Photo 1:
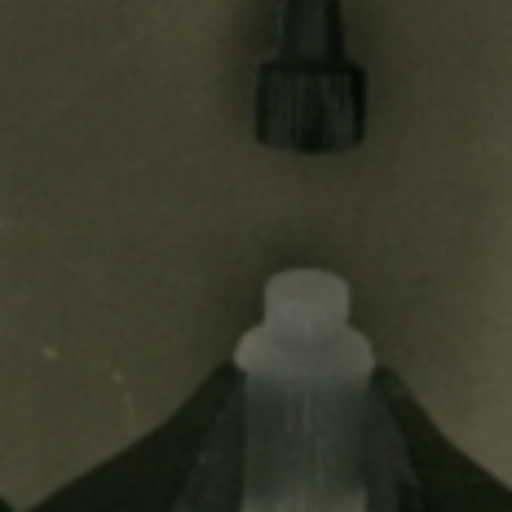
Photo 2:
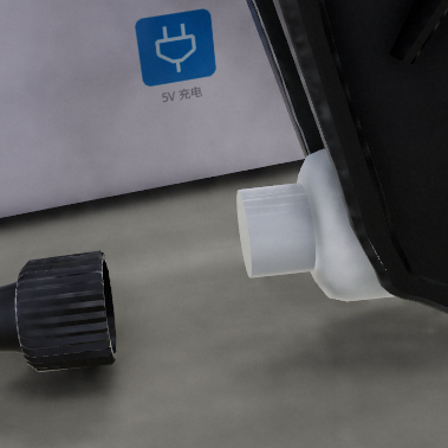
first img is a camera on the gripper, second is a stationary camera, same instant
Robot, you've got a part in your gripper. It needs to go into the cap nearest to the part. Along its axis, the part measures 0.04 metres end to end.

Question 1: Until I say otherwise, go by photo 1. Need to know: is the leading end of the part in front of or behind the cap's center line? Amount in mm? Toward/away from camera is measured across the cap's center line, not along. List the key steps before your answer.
Photo 1: leading end at (307, 285), cap at (309, 140)
Photo 2: leading end at (243, 233), cap at (109, 305)
Let g be the gap along the axis, d the offset away from photo 1's camera, and s the offset to the right in photo 1
s ≈ 0.4 mm
In photo 1 it looks 20.9 mm out along the axis: 0.97 g - 0.26 d = 20.9
In photo 2 it looks -7.2 mm across the axis (down is positive): 0.88 d - 0.48 s = -7.2
Solving: g = 19.4 mm, d = -8.0 mm
Answer: In front, 8.0 mm

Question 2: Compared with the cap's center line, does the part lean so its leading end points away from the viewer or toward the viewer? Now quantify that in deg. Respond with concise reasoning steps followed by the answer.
Leading end at (307, 285)
30 mm back along its center line: (300, 456)
If it were straight, that would be at (302, 457)
The difference has a component of 1.2 px away from the viewer
At about 3.56 px/mm, that's 1.2 / 3.56 = 0.3 mm
Its rear end leans asin(0.3 / 30) = 1° that way, so its leading end points toward the viewer
Answer: Toward, 1°

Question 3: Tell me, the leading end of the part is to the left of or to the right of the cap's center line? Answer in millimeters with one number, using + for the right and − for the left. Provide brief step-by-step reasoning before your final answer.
Leading end at (307, 285), cap at (309, 140)
Gap along the axis ≈ 19.5 mm
Pushed straight in, it lands at (311, 155)
Its miss has a component of 2.8 px to the right
Scale that way ≈ 7.09 px/mm
Offset = 2.8 / 7.09 = 0.4 mm
Answer: 0.4
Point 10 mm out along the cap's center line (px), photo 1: (307, 205)
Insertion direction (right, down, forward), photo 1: [0.02, -0.90, -0.43]
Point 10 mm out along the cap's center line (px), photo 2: (181, 296)
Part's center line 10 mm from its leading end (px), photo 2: (318, 225)
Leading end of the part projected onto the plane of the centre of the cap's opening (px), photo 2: (101, 251)

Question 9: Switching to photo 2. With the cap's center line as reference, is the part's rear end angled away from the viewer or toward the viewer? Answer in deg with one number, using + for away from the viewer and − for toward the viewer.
0
